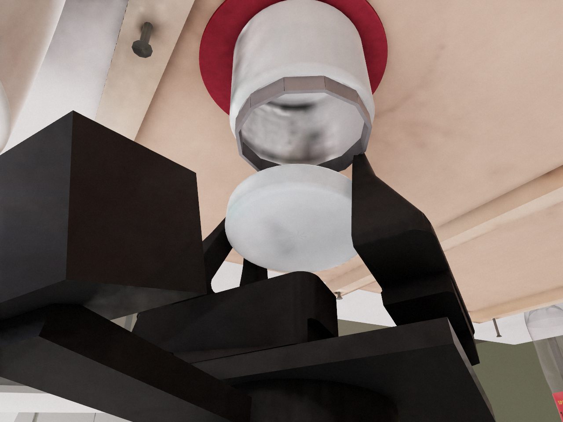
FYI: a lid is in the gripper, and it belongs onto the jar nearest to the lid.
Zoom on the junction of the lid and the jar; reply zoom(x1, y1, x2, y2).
zoom(170, 40, 480, 350)
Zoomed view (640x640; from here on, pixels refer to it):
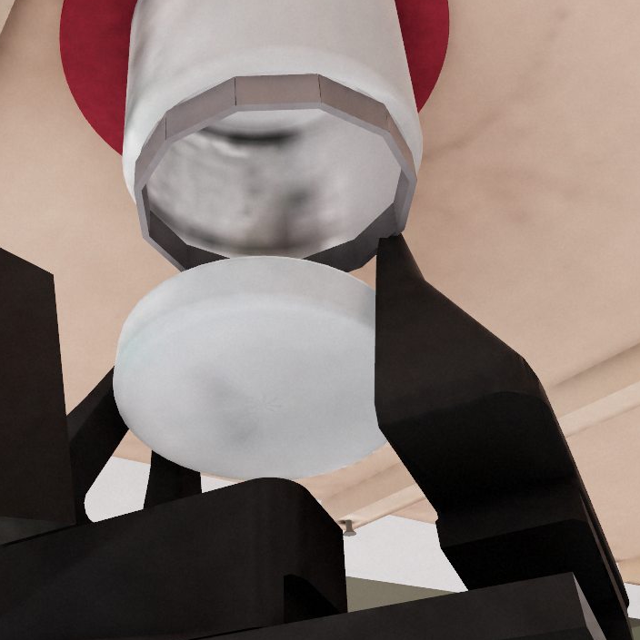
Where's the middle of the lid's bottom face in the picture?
(262, 363)
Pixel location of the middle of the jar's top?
(274, 209)
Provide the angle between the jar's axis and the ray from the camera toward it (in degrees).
49°
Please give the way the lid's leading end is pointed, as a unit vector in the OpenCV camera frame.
[0.03, -0.76, 0.65]
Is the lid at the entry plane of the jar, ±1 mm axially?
No
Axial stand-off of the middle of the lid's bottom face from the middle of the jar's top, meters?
0.0192 m
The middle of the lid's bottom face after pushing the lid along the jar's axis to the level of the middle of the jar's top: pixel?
(259, 288)
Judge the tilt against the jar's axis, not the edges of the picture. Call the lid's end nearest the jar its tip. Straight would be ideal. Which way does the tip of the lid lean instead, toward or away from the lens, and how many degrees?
Away from the lens, 10°
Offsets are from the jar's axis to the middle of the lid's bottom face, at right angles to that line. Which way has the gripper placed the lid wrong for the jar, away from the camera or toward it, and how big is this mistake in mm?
Away from the camera, 26.0 mm.
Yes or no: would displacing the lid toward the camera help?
Yes
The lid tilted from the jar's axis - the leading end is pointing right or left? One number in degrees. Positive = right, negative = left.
2
